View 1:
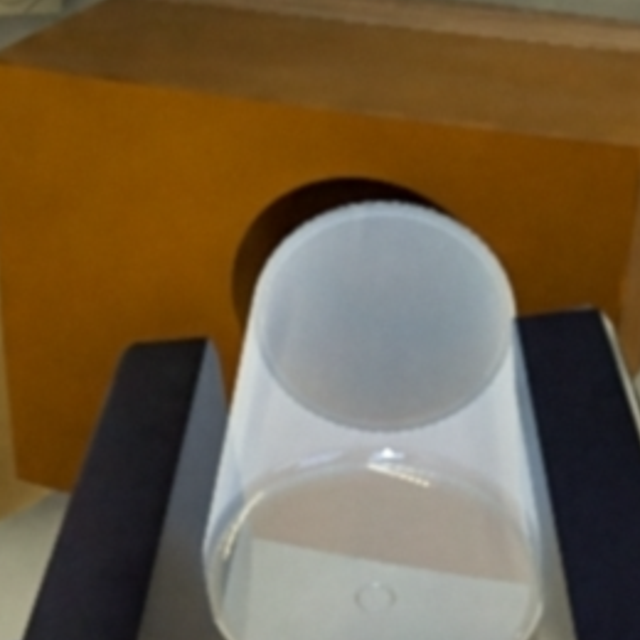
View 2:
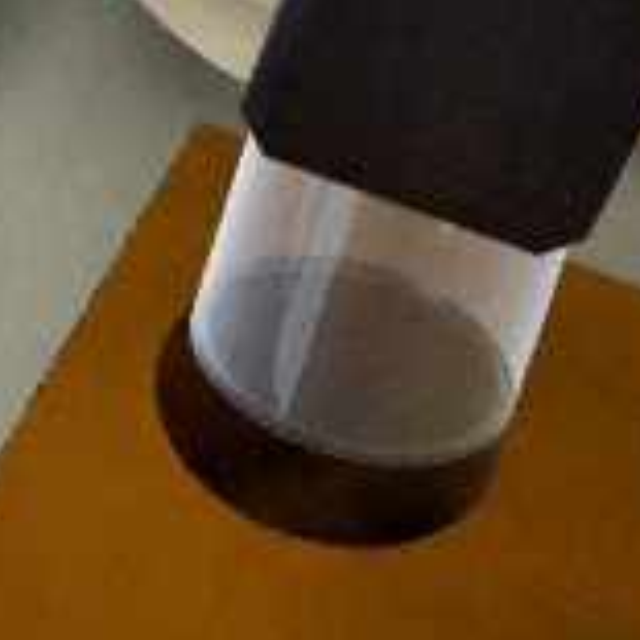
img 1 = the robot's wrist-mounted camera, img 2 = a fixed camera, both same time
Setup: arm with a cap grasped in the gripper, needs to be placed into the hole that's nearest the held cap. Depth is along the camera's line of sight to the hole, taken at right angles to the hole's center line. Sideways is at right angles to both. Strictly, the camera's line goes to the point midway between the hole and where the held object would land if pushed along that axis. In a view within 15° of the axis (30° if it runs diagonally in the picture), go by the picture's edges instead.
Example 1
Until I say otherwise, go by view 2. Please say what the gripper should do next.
Tilt the cap's back end 11° towards the camera, pivoting on its leading end. Shift the cap 2.4 mm towards the camera. Then push it straight in.
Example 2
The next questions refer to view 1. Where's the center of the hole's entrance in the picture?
(362, 304)
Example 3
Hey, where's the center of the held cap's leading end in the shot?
(383, 322)
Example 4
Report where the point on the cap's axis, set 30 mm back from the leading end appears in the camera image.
(377, 530)
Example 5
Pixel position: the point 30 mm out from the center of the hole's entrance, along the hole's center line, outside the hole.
(263, 498)
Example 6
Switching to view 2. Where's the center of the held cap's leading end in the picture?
(354, 354)
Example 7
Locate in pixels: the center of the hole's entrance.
(334, 399)
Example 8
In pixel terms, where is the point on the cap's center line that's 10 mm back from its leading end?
(393, 236)
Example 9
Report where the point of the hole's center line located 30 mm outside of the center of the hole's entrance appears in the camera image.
(447, 69)
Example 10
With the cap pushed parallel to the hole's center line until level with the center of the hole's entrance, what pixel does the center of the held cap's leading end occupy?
(347, 377)
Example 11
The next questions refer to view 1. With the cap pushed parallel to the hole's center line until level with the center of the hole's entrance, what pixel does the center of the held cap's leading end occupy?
(388, 310)
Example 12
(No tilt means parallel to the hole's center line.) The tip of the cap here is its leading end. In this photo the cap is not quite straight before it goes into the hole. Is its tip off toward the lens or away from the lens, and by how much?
Away from the lens, 5°
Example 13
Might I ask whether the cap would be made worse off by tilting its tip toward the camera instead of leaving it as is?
No
